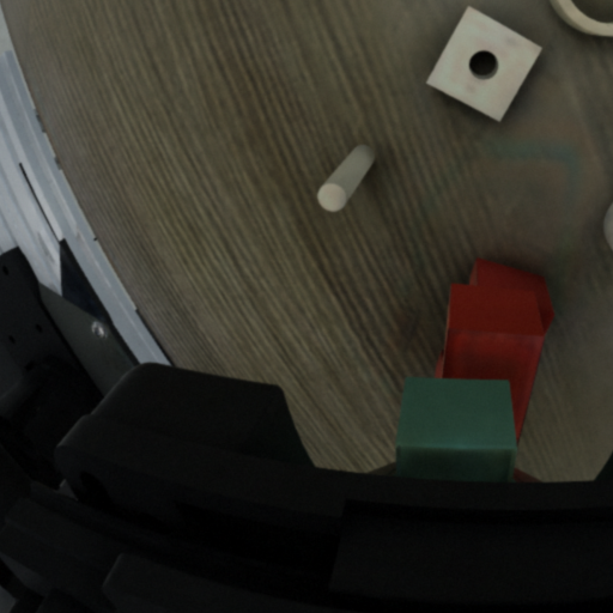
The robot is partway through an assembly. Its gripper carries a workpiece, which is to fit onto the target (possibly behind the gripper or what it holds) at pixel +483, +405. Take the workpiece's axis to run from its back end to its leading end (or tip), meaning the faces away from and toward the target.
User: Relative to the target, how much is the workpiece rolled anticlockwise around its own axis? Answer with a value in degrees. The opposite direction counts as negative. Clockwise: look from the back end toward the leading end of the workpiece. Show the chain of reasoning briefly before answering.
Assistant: Across its leading end, its midline runs from (407, 446) to (500, 449)
Matched to the target, that would run from (407, 444) to (500, 451)
So it's rolled about 4° anticlockwise
=> 4
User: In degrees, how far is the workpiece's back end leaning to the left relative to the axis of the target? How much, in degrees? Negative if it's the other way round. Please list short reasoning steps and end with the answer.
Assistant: Leading end at (453, 448)
10 mm back along its center line: (453, 471)
If it were straight, that would be at (453, 472)
The difference has a component of 0.3 px to the right
At about 3.32 px/mm, that's 0.3 / 3.32 = 0.1 mm
Its back end leans asin(0.1 / 10) = 1° that way, so its leading end points to the left
=> -1
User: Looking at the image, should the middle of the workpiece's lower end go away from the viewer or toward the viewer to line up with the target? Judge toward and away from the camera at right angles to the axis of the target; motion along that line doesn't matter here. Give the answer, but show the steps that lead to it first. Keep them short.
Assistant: Leading end at (453, 448), target at (483, 405)
Gap along the axis ≈ 12.7 mm
Pushed straight on, it lands at (454, 422)
Its miss has a component of 16.0 px away from the viewer
Scale that way ≈ 2.12 px/mm
Offset = 16.0 / 2.12 = 7.5 mm
=> Toward
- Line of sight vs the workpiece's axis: 47°
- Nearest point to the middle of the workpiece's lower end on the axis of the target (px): (484, 432)
